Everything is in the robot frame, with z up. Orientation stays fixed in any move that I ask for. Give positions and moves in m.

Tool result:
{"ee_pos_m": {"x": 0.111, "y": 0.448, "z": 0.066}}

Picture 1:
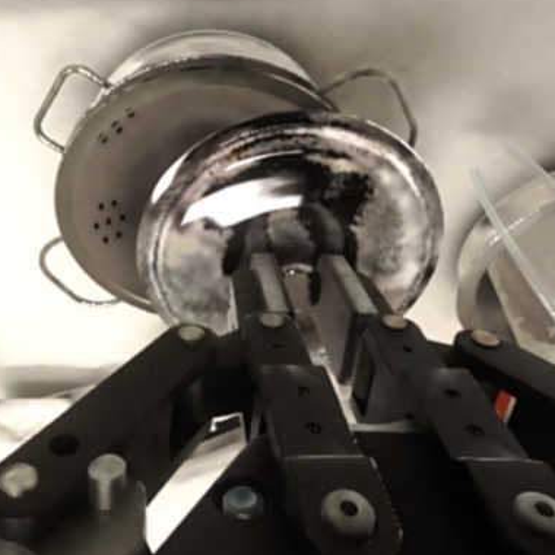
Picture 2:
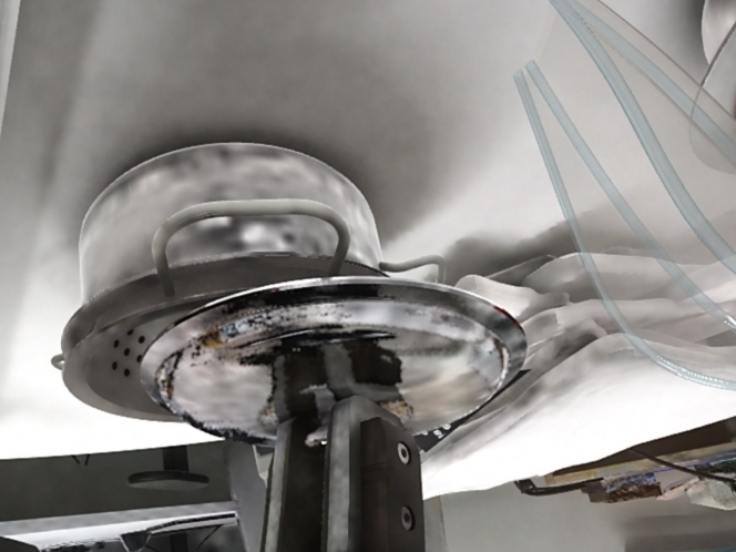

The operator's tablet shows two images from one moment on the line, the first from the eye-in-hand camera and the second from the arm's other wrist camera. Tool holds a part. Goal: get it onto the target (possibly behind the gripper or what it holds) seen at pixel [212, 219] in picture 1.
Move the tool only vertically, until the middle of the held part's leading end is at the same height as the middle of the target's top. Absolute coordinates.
{"x": 0.111, "y": 0.448, "z": 0.056}
